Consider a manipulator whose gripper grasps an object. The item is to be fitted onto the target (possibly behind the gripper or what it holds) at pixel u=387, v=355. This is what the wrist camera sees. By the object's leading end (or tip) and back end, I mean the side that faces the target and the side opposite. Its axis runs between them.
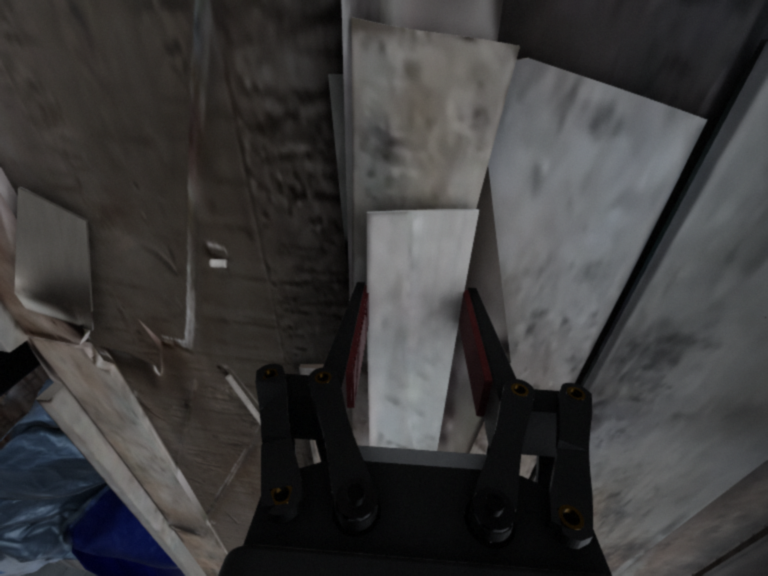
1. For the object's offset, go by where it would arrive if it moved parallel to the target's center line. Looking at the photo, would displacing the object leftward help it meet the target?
Yes

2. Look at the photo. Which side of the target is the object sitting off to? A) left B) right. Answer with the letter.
B

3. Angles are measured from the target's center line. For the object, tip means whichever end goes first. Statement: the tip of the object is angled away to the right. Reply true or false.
false

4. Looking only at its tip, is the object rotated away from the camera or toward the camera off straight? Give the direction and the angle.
Away from the camera, 8°
